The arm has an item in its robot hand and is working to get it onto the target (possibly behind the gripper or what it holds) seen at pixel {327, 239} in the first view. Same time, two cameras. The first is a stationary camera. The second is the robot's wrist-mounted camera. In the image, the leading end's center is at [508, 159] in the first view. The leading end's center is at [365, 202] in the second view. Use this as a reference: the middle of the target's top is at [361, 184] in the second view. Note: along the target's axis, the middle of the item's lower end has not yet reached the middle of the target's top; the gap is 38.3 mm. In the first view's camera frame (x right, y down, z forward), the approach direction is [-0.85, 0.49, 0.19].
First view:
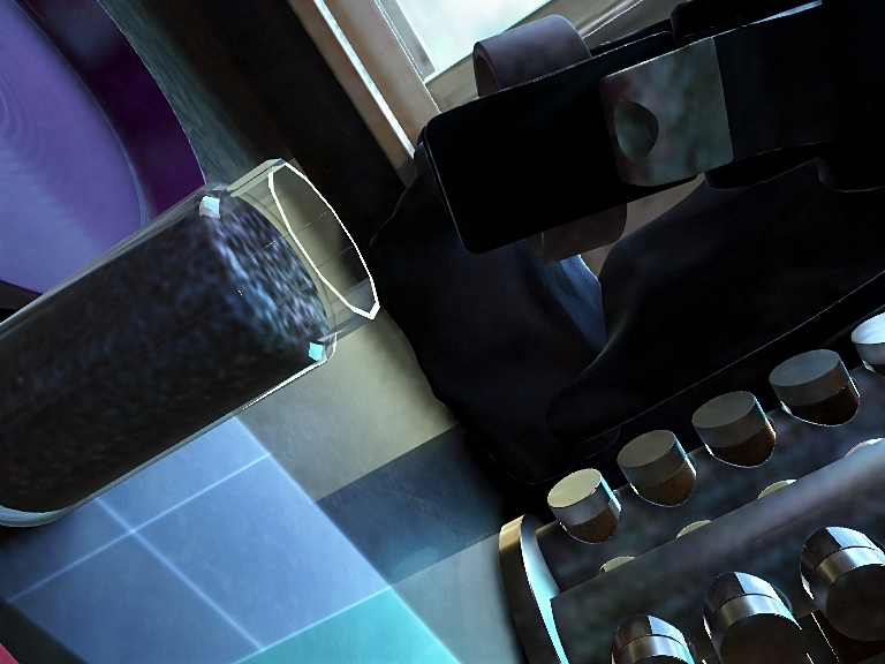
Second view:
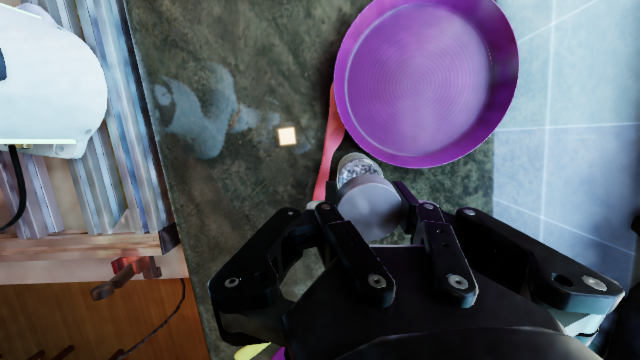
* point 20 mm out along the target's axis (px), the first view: [411, 186]
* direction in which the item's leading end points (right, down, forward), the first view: [-0.95, 0.32, 0.05]
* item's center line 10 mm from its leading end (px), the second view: [368, 210]
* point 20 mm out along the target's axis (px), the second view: [363, 189]
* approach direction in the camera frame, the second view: [0.09, -0.18, 0.98]
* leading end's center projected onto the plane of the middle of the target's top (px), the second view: [360, 190]
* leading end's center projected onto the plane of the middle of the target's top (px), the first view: [342, 262]
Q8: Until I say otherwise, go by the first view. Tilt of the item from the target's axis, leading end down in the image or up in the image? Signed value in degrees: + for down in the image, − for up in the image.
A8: -13
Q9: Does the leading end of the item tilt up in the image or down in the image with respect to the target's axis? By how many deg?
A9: up, 13°
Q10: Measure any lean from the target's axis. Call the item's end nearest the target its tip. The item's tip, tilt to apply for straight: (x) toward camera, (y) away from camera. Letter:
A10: y
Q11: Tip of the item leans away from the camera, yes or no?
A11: No
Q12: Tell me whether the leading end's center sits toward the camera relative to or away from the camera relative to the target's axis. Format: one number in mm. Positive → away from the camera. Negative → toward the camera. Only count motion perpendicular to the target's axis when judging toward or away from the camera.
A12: 0.2
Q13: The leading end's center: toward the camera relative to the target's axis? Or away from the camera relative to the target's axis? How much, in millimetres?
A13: away, 0.2 mm
